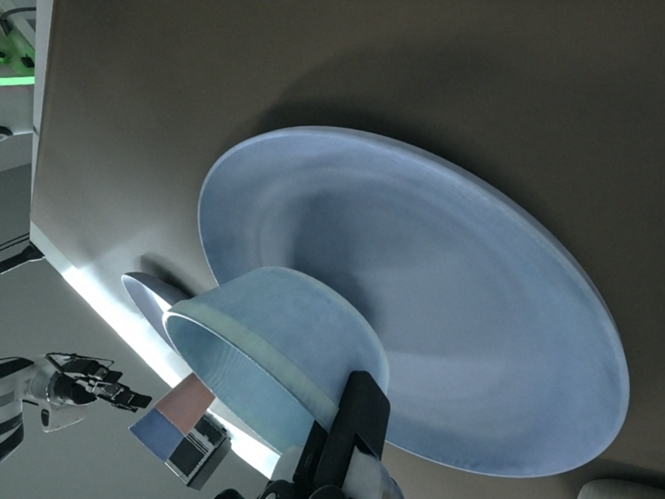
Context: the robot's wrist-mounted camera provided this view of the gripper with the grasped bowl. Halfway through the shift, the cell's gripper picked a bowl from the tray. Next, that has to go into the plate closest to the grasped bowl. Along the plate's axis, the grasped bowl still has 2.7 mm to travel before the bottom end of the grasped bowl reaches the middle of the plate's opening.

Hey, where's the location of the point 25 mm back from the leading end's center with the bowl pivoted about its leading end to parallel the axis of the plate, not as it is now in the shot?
[288, 363]
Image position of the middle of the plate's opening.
[344, 337]
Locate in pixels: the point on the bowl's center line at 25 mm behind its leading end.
[288, 363]
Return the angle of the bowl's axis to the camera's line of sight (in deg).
64
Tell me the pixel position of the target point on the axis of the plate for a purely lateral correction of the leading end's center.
[342, 341]
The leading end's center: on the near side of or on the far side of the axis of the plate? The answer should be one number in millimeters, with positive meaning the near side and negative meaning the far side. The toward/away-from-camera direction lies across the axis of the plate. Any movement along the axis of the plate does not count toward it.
-8.8
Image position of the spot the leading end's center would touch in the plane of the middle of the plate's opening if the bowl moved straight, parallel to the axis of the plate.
[317, 325]
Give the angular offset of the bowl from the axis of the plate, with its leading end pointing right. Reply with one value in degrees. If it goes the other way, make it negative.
0
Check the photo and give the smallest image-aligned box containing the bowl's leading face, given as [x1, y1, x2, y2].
[255, 265, 387, 382]
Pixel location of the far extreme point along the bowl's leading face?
[299, 354]
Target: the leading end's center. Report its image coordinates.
[314, 328]
